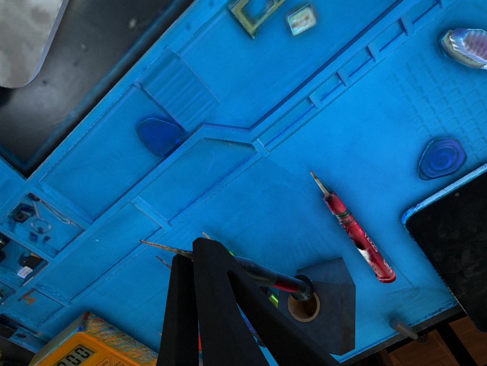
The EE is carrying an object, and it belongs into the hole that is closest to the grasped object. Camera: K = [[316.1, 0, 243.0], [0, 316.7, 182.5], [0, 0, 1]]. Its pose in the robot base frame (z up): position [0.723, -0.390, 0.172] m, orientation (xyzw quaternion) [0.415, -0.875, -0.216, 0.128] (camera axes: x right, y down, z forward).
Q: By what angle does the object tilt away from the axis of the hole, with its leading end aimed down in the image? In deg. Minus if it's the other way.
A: 4

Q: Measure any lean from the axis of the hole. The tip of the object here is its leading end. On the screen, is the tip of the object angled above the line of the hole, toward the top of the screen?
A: No

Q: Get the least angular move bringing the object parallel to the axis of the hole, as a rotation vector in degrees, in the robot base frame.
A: [1, -5, -1]

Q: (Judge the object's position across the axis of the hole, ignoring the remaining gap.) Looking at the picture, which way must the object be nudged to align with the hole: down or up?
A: Down

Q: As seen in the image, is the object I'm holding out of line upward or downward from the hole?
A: upward

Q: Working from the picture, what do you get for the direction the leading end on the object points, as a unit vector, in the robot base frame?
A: [-0.89, -0.02, -0.45]

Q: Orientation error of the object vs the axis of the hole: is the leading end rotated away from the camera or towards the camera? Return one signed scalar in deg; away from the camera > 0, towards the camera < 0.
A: -3

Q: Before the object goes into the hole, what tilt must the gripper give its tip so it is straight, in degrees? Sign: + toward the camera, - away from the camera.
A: -3°

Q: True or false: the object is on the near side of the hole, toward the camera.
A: True

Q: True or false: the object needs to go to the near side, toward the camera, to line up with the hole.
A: False
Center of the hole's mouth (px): (303, 303)
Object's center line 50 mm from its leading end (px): (260, 276)
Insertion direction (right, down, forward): [0.51, 0.31, 0.80]
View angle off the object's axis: 24°
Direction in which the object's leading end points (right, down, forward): [0.55, 0.37, 0.75]
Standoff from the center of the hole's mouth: 2.9 mm
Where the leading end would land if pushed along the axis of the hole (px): (305, 288)
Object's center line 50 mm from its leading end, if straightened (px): (266, 283)
